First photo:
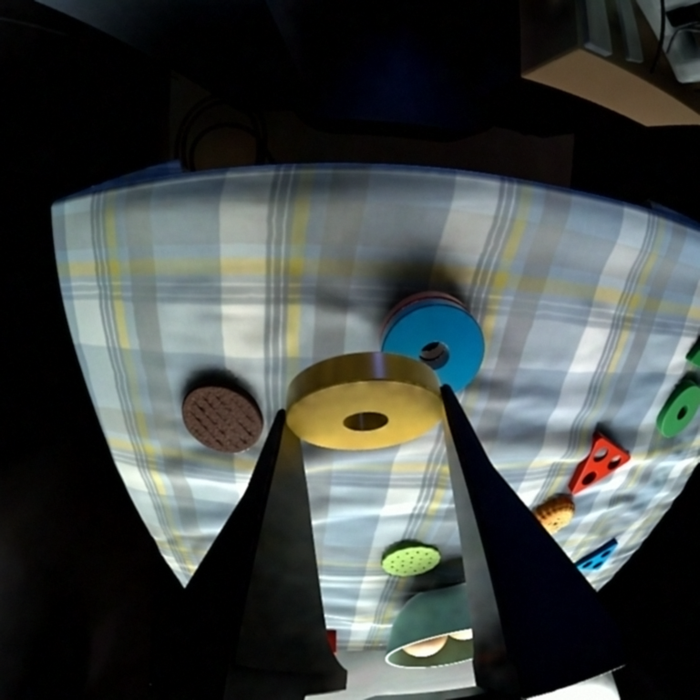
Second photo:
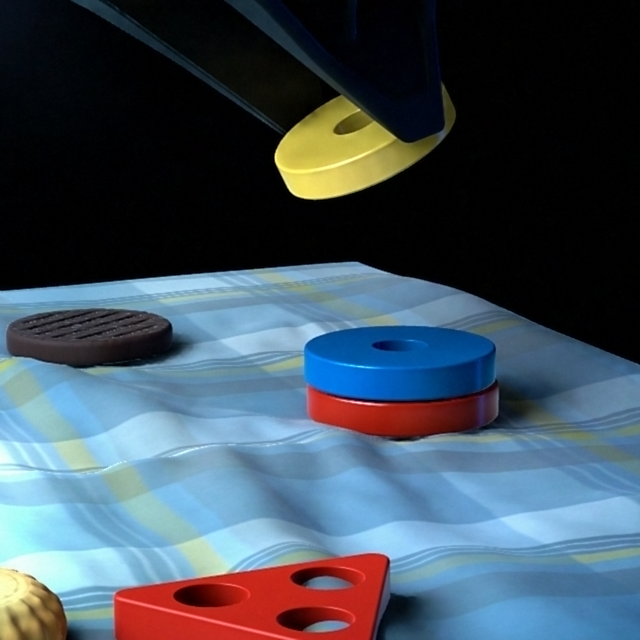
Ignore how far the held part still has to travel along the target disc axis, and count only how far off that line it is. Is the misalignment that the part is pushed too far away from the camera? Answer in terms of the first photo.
No
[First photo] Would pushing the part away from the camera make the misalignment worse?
No
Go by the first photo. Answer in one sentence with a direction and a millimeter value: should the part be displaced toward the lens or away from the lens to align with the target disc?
It should be displaced 17.7 mm away from the lens.
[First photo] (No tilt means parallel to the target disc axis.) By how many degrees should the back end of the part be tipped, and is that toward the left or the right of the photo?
6.6°, toward the right.
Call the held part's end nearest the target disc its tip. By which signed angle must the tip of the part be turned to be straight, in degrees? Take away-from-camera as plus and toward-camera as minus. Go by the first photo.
+27.2°
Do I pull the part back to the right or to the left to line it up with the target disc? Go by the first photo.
right
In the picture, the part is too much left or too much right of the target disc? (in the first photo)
Too much left
